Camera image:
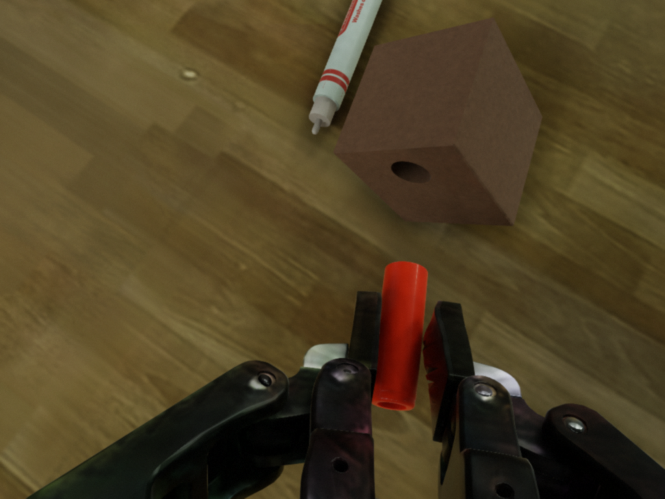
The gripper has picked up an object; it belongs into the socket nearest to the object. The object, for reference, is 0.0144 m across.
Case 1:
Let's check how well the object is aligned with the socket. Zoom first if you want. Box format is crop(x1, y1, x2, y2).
crop(220, 130, 570, 480)
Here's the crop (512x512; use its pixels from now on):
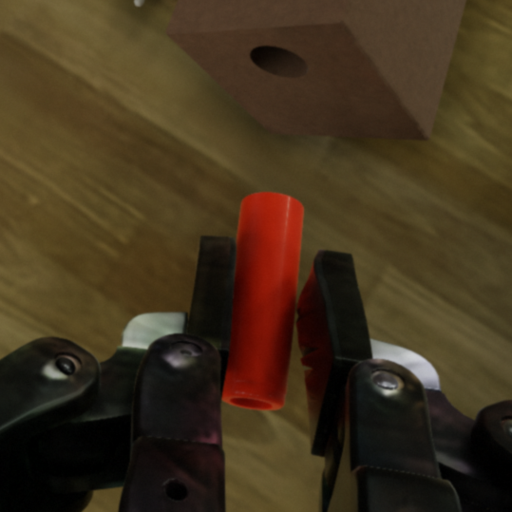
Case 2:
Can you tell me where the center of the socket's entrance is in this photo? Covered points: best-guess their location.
(278, 62)
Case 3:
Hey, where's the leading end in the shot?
(272, 206)
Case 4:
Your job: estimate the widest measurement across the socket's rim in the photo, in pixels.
60
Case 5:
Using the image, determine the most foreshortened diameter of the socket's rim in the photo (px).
27
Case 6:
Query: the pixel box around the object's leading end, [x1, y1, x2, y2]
[241, 191, 304, 219]
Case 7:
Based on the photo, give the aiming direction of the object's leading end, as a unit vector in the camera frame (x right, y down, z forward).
[0.16, -0.88, 0.45]
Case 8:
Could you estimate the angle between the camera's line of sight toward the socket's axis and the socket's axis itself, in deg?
63
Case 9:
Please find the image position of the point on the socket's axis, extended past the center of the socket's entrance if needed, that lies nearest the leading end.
(233, 197)
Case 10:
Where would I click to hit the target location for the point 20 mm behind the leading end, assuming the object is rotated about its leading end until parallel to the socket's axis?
(246, 287)
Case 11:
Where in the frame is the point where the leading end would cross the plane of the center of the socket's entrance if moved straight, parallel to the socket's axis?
(317, 66)
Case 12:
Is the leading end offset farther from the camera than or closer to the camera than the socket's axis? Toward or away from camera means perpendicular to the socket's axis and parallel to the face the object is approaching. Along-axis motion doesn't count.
closer
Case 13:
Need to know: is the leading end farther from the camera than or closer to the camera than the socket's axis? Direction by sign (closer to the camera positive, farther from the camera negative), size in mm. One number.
3.8
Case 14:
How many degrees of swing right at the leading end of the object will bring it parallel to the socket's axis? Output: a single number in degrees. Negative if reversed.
10
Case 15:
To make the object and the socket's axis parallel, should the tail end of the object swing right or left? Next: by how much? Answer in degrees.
10 degrees left
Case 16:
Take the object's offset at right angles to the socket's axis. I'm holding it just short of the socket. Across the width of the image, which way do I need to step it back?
To the left.
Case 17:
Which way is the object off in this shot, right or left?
It's off to the right.
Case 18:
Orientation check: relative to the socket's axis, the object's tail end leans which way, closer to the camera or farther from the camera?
closer
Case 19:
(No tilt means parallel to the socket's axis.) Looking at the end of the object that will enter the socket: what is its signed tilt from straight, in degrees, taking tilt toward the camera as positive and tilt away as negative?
-10°
